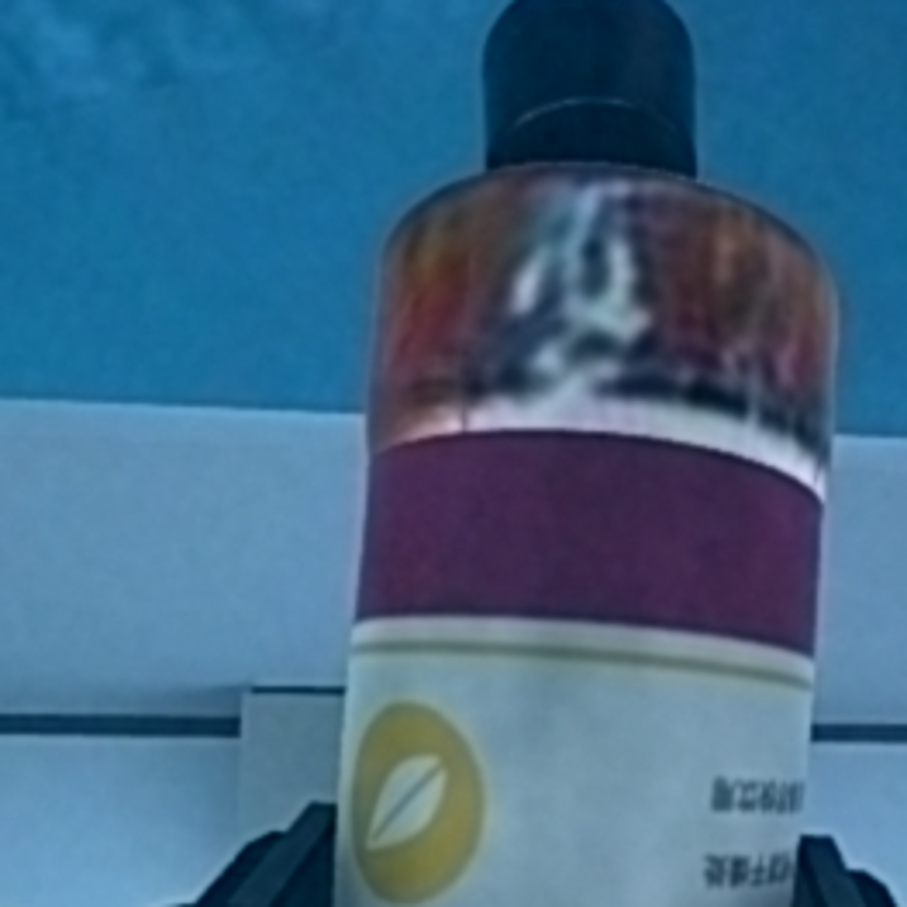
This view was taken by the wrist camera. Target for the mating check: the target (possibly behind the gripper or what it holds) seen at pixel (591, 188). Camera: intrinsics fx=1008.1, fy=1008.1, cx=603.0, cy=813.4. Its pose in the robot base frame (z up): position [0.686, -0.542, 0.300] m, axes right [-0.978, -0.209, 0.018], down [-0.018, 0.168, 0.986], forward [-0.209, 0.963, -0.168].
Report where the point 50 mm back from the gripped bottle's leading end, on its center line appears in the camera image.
(581, 636)
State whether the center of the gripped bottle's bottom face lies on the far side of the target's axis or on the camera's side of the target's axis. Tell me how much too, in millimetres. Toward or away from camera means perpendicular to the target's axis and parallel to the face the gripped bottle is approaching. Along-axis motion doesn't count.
camera's side, 0.2 mm
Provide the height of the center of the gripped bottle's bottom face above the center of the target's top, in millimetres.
14.0 mm
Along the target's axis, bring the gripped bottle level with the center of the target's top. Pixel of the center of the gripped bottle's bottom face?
(607, 187)
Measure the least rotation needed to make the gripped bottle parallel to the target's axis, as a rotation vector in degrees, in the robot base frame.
[14, -3, 0]
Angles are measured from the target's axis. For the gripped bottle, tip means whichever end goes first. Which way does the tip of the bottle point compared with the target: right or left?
Right
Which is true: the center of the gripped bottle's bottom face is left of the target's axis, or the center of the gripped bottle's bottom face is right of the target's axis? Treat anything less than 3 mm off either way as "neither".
neither
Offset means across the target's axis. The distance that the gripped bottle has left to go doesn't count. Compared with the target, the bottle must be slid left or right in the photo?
Left
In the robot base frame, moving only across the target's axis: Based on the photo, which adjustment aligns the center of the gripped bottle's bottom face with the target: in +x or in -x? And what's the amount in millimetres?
+x, 2.2 mm
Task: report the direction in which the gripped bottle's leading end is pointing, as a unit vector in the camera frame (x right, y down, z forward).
[0.08, -0.99, -0.06]
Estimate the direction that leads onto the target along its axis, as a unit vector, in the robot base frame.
[0.00, 0.00, -1.00]
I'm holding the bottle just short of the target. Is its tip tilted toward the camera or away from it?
Toward the camera.
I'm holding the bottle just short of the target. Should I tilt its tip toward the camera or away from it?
Away from the camera.
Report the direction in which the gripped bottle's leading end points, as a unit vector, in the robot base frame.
[-0.05, -0.25, -0.97]
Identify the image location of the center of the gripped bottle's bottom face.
(609, 275)
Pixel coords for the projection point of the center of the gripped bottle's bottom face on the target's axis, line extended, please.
(592, 276)
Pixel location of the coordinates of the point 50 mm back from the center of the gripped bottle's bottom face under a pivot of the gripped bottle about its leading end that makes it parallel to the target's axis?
(616, 616)
